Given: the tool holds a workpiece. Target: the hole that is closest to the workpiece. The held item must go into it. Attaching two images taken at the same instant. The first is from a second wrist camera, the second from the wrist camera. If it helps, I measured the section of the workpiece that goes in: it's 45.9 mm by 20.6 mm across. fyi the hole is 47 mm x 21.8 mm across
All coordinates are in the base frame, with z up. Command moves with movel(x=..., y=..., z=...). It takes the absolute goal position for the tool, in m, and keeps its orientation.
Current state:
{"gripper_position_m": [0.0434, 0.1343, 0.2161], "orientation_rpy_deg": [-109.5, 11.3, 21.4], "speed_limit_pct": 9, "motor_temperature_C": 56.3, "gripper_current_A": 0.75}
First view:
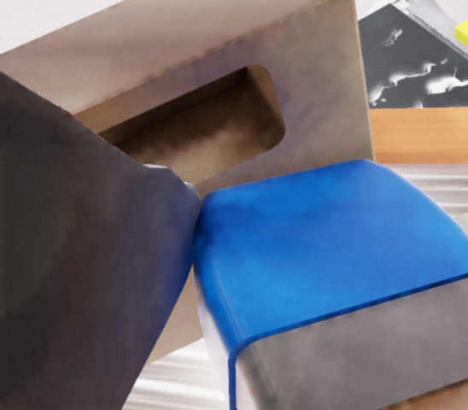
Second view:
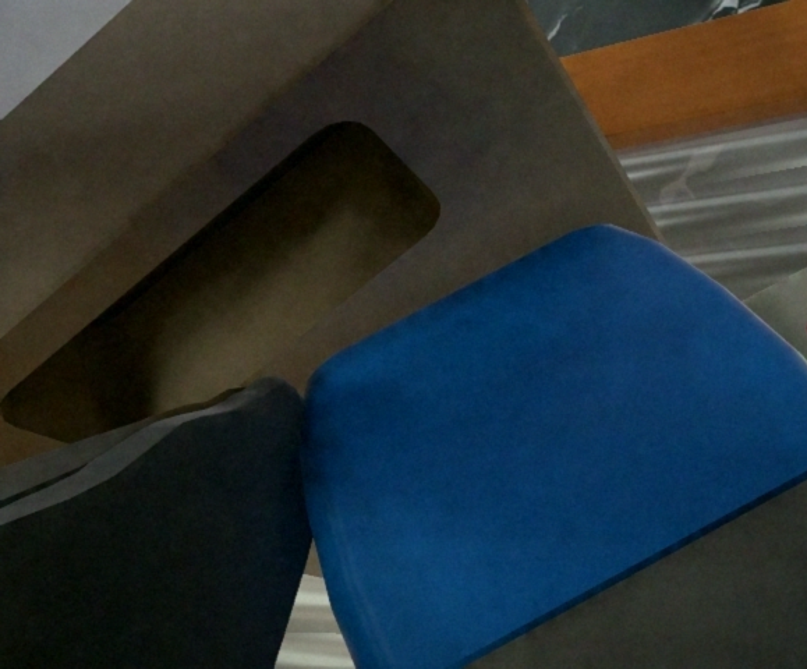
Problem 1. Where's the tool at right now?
[0.0434, 0.1343, 0.2161]
